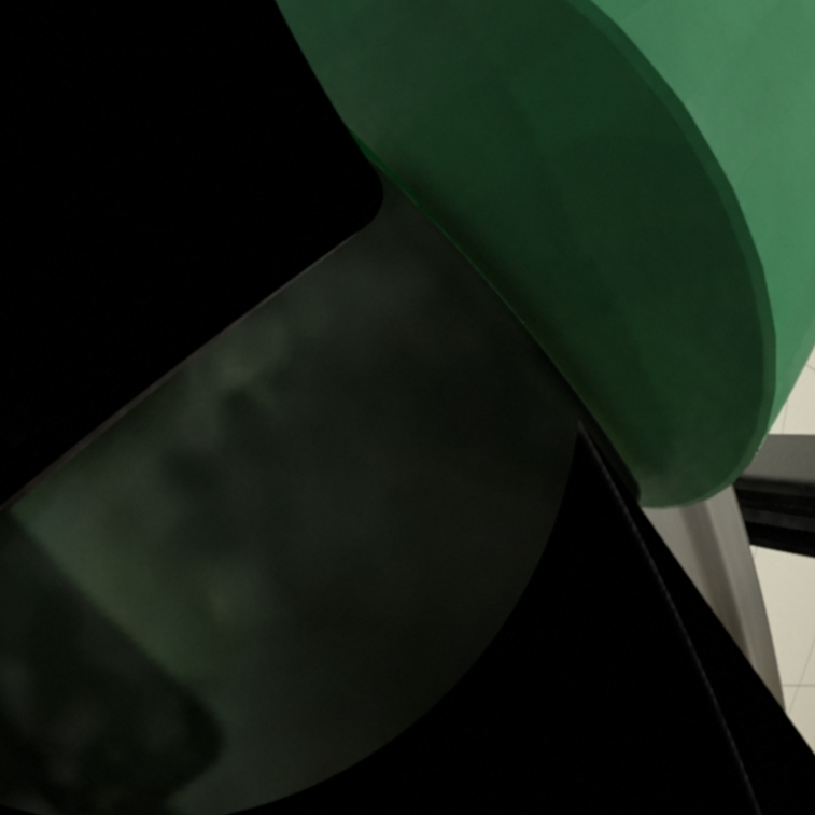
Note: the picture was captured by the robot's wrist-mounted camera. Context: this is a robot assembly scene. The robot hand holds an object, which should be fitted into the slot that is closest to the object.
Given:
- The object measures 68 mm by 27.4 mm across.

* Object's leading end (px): [488, 338]
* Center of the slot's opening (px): [402, 250]
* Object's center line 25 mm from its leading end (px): [377, 454]
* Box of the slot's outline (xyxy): [242, 38, 598, 413]
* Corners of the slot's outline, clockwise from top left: [261, 38], [598, 413], [500, 413], [242, 132]
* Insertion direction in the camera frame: [0.70, -0.68, 0.20]
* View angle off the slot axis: 67°
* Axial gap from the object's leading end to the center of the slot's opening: 2.1 mm
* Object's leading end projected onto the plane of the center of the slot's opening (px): [496, 328]
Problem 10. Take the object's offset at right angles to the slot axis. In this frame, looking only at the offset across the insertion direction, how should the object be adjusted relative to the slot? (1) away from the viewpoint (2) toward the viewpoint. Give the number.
1
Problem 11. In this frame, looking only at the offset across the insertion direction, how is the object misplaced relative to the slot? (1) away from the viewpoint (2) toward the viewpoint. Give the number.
2
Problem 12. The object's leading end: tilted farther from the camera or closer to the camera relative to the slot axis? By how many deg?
3° farther
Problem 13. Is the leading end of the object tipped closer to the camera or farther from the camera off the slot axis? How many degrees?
3° farther
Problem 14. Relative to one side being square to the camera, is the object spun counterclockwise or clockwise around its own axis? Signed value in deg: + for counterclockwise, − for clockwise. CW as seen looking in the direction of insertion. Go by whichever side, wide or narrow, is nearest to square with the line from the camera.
-15
